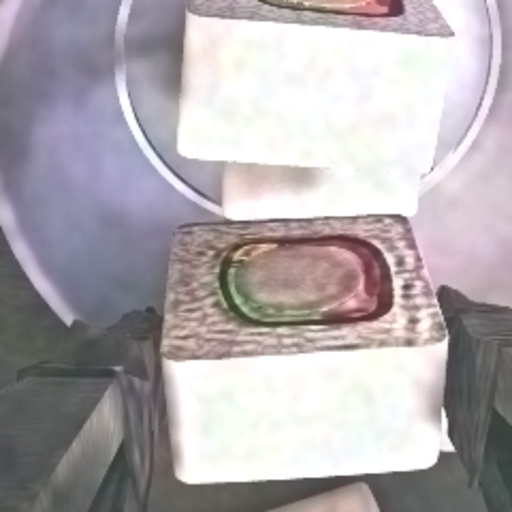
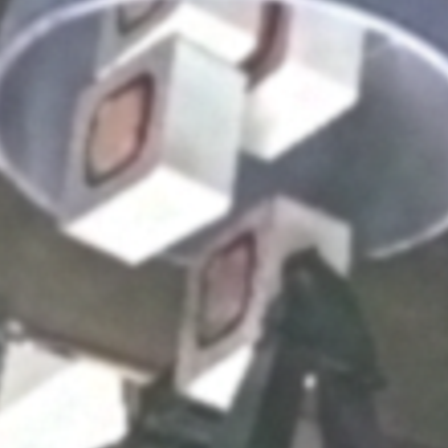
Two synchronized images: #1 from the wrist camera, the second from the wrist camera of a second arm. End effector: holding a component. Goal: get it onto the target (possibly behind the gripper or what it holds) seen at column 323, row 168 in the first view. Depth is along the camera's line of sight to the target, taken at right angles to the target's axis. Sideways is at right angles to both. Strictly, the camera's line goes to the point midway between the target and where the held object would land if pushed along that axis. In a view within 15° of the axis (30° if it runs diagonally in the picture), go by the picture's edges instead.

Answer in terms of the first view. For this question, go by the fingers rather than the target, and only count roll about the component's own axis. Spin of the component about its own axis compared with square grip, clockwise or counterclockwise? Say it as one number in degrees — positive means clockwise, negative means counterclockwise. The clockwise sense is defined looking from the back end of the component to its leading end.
-1

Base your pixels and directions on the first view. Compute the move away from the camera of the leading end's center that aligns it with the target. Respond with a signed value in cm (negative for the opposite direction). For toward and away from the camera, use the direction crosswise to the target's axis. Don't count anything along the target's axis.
-0.5

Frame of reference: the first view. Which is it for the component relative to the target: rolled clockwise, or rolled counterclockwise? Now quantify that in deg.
counterclockwise, 1°
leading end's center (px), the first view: [292, 274]
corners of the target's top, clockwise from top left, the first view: [223, 116], [424, 112], [417, 217], [226, 222]
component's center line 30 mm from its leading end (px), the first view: [306, 386]
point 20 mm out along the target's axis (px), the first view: [335, 221]
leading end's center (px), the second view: [270, 234]
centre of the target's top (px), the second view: [274, 116]
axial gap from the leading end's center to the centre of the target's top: 2.5 cm
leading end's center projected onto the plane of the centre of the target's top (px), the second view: [279, 140]
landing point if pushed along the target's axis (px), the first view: [283, 201]
